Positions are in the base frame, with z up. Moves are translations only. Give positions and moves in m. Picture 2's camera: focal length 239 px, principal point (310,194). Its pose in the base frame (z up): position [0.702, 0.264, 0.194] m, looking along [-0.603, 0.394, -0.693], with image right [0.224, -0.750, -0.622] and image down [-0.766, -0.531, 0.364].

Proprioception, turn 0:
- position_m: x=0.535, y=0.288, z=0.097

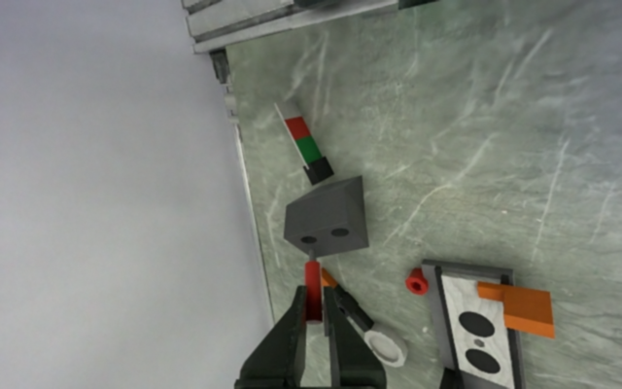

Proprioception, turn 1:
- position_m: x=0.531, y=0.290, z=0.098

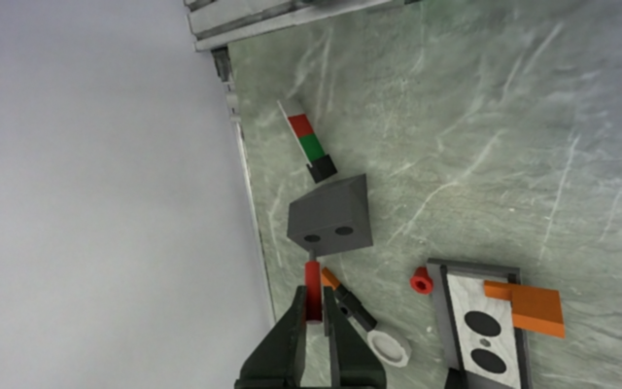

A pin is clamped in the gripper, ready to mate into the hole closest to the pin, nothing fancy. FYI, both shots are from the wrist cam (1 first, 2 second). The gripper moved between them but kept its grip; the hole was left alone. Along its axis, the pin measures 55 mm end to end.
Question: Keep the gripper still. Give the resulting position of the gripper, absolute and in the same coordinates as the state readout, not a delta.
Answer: x=0.531, y=0.290, z=0.098

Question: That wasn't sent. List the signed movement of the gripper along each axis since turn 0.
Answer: x=-0.004, y=0.002, z=0.001
